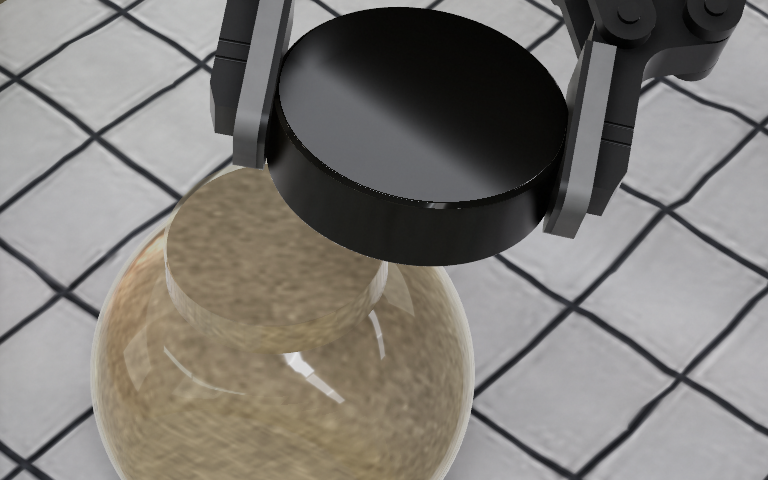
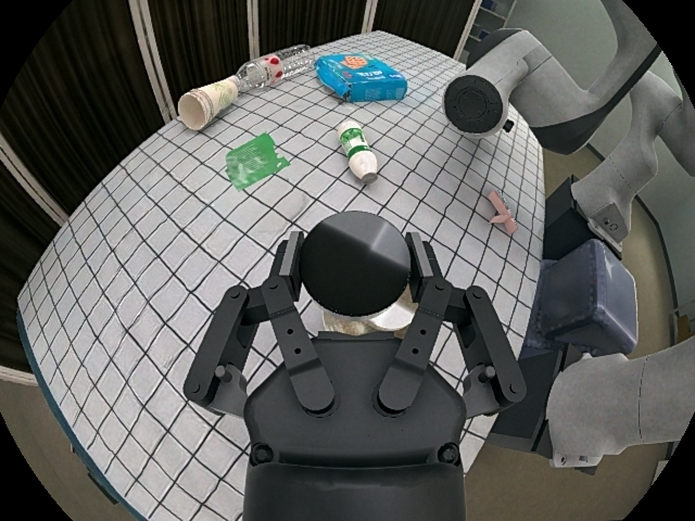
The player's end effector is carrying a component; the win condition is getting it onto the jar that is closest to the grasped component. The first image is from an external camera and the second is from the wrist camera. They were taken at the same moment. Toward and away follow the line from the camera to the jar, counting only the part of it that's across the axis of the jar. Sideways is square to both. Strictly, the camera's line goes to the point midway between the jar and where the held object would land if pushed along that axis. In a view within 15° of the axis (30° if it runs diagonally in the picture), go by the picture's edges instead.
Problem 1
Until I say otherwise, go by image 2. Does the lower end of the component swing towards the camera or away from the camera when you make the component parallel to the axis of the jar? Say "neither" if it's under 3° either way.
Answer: Towards

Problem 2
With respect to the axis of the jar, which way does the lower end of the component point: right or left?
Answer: Right

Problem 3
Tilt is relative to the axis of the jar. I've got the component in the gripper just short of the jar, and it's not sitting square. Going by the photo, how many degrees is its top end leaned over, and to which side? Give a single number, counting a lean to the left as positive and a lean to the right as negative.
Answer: 4°

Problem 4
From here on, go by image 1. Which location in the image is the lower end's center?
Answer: (410, 161)

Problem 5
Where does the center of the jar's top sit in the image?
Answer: (275, 238)

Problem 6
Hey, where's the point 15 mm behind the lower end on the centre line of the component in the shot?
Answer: (421, 109)

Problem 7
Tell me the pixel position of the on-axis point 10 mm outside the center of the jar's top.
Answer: (273, 209)

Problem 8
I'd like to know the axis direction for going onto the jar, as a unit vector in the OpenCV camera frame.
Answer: [0.00, 0.66, 0.75]

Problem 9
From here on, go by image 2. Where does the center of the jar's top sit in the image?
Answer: (390, 293)

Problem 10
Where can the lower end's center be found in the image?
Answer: (354, 269)

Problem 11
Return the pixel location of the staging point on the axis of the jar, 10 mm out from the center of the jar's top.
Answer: (394, 289)

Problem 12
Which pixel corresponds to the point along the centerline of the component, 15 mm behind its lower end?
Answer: (355, 260)

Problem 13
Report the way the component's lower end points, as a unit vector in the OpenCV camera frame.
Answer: [0.00, 0.37, 0.93]

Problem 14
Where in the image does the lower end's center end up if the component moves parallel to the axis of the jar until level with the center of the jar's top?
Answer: (347, 288)

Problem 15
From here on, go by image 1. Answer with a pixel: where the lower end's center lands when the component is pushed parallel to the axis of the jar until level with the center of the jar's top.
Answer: (409, 263)
